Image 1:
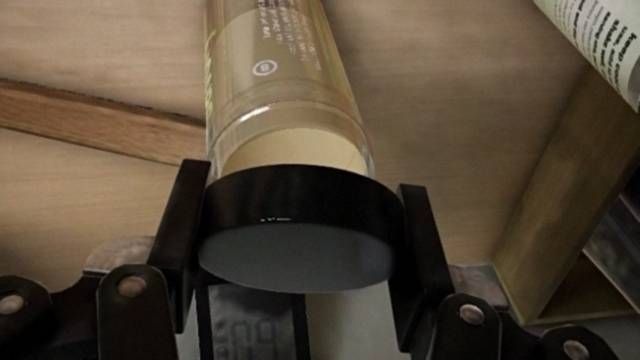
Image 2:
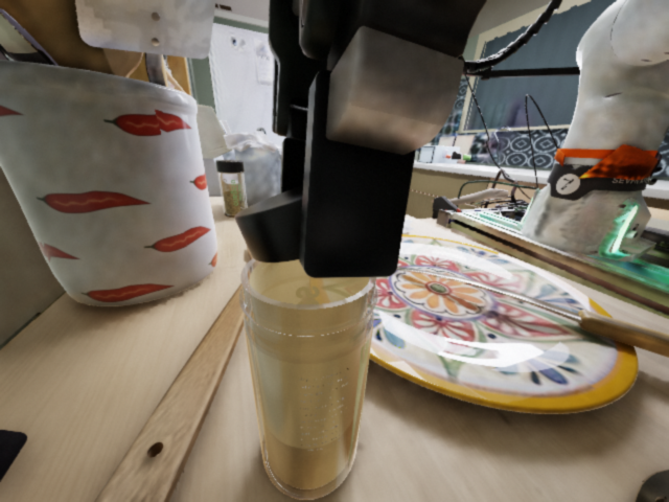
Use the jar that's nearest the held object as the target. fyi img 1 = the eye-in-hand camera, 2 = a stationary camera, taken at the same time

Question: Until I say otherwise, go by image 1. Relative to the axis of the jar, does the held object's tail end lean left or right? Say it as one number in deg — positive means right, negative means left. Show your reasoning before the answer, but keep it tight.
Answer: Leading end at x=301, y=214
10 mm back along its center line: x=299, y=251
If it were straight, that would be at x=307, y=245
The difference has a component of 8.9 px left
At about 4.21 px/mm, that's 8.9 / 4.21 = 2.1 mm
Its tail end leans asin(2.1 / 10) = 12° that way, so its leading end points right
Final answer: -12

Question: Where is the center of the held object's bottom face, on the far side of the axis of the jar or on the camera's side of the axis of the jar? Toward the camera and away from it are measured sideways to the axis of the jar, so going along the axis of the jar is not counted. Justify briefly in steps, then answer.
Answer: Image 1: leading end at x=301, y=214, jar at x=294, y=187
Image 2: leading end at x=326, y=225, jar at x=310, y=268
Let g be the gap along the axis, d the offset away from image 1's camera, and s the offset to the right in image 1
s ≈ 0.7 mm
In image 1 it looks 6.9 mm out along the axis: 0.71 g + 0.7 d = 6.9
In image 2 it looks 14.1 mm out along the axis: 0.88 g - 0.21 d - 0.42 s = 14.1
Solving: g = 15.1 mm, d = -5.4 mm
Final answer: Camera's side

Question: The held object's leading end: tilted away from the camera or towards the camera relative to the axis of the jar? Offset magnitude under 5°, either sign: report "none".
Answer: Towards
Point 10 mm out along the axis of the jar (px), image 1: x=299, y=213
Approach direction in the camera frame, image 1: [-0.16, -0.69, 0.70]
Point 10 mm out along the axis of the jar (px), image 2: x=310, y=241
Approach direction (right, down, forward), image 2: [-0.04, 0.92, 0.40]
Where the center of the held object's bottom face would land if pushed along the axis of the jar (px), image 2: x=325, y=265
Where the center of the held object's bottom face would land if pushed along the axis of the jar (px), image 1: x=294, y=172

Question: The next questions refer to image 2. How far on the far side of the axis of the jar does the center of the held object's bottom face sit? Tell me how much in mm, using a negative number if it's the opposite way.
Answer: +2.0

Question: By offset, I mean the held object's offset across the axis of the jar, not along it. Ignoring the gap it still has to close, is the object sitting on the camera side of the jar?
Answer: No

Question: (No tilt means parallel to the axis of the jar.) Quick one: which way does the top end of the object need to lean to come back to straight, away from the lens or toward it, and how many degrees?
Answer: Toward the lens, 3°
